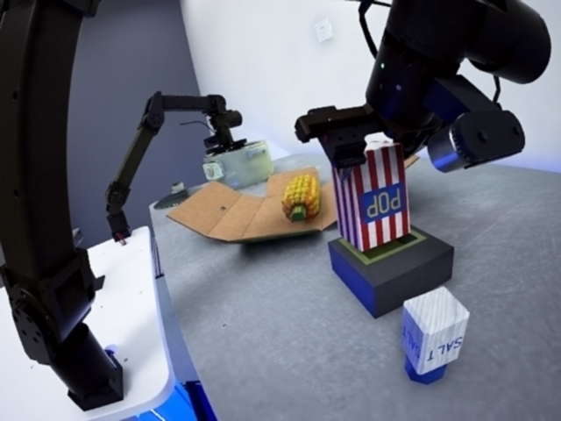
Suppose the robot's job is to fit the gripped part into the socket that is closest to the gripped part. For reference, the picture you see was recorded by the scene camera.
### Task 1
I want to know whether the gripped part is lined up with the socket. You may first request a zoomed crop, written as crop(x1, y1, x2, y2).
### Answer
crop(280, 110, 440, 270)
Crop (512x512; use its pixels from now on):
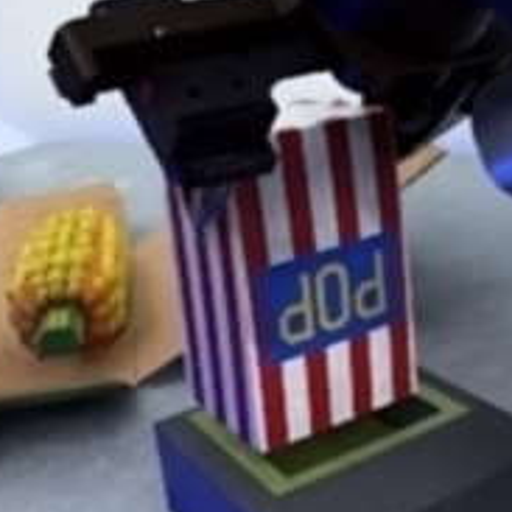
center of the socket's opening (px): (326, 413)
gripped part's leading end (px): (300, 394)
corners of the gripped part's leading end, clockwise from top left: (188, 396), (332, 346), (417, 392), (260, 454)
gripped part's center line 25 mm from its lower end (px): (295, 331)
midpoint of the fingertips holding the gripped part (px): (274, 197)
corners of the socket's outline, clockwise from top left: (212, 415), (355, 361), (444, 410), (287, 478)
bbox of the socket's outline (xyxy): [212, 361, 444, 478]
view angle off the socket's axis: 61°
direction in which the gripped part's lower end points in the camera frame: [0.21, 0.92, 0.32]
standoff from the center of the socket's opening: 10 mm
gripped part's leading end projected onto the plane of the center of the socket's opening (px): (302, 418)
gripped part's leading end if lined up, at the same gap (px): (324, 389)
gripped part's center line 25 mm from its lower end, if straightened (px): (293, 331)
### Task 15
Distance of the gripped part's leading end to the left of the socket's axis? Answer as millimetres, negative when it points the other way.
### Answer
9
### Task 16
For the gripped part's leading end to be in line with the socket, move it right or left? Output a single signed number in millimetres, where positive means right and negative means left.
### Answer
9
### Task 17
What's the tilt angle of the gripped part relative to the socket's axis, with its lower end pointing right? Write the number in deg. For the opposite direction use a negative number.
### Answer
-1
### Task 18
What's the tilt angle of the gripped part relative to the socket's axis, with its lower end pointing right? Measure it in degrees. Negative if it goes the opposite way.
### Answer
-1
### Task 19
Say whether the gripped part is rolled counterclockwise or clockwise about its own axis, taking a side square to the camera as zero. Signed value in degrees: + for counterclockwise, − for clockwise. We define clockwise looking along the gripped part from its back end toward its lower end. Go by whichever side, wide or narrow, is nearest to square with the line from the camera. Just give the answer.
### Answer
30
